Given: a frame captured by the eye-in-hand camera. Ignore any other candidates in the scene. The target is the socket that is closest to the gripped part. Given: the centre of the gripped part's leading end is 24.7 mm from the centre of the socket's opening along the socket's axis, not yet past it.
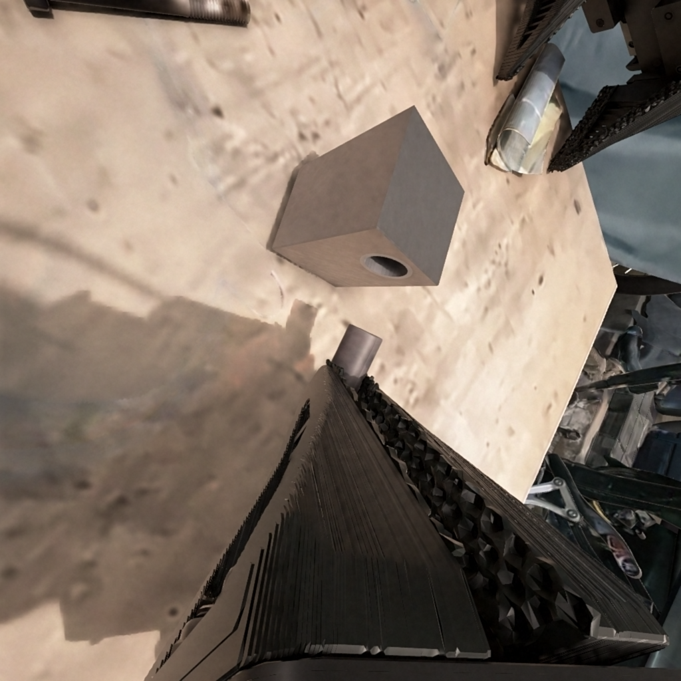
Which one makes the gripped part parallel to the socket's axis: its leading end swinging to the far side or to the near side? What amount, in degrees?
9° to the far side

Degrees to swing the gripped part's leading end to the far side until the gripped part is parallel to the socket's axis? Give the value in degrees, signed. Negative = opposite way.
9

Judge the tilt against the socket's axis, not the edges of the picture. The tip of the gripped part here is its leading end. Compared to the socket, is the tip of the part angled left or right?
Right.

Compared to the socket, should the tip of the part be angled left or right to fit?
Left.

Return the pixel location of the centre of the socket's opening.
(385, 267)

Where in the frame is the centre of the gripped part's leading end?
(366, 331)

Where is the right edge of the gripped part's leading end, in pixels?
(383, 339)

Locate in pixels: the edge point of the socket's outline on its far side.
(383, 274)

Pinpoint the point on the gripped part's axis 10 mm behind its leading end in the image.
(354, 356)

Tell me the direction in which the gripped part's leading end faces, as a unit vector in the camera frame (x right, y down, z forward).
[0.43, -0.90, -0.05]

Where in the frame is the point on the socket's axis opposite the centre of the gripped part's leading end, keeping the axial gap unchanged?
(366, 331)

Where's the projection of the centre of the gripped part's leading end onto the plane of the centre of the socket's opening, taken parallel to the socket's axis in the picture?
(385, 267)
